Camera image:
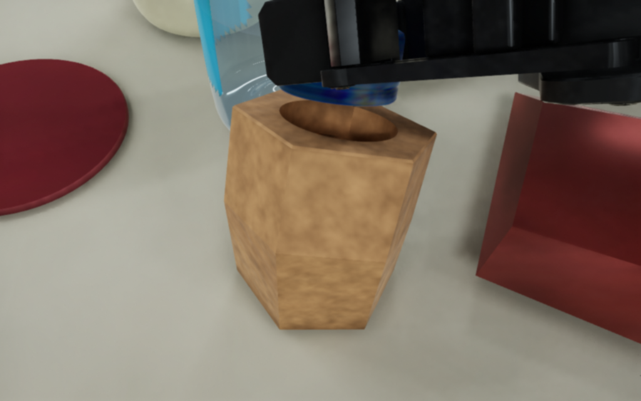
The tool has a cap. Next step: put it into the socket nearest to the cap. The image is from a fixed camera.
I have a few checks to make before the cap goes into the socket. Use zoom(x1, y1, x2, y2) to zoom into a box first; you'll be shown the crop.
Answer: zoom(220, 10, 430, 220)
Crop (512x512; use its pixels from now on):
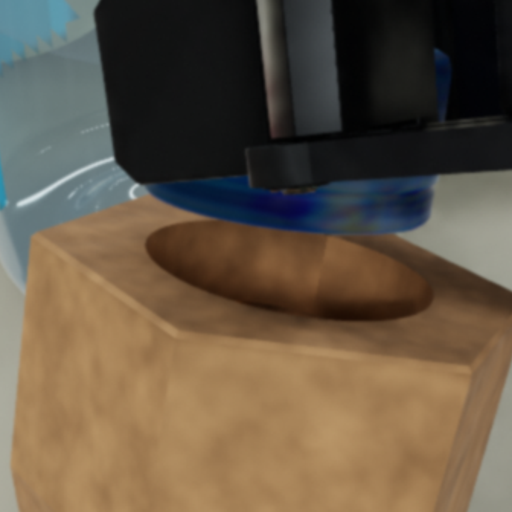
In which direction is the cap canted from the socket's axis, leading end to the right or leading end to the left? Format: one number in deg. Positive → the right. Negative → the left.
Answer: 4
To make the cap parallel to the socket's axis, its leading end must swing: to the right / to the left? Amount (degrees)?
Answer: left, 4°
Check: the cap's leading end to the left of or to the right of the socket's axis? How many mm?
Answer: left, 2 mm
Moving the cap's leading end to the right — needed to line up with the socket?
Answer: yes
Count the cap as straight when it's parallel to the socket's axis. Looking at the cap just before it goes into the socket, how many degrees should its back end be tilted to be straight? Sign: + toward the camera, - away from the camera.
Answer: +3°
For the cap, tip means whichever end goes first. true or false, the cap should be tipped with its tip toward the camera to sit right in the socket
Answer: false
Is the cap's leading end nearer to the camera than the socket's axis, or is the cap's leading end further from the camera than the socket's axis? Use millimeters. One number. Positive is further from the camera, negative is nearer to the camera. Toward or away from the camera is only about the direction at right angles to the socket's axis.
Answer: 1
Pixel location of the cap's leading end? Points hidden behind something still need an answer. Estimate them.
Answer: (286, 200)
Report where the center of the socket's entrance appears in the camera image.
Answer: (290, 266)
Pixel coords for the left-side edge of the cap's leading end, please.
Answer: (144, 183)
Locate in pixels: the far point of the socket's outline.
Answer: (296, 228)
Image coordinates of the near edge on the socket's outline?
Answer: (282, 313)
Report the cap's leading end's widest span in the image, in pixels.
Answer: 289 px
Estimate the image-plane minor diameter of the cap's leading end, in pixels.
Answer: 55 px
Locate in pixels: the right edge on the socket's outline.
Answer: (433, 293)
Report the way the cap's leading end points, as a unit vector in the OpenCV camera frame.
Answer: [-0.11, 0.91, 0.40]
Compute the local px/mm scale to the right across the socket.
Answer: 9.0
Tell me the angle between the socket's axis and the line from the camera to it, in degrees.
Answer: 73°
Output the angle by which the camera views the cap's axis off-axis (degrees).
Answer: 79°
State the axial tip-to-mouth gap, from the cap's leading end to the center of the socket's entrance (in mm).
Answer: 7 mm
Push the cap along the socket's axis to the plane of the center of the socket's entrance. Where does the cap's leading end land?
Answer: (274, 261)
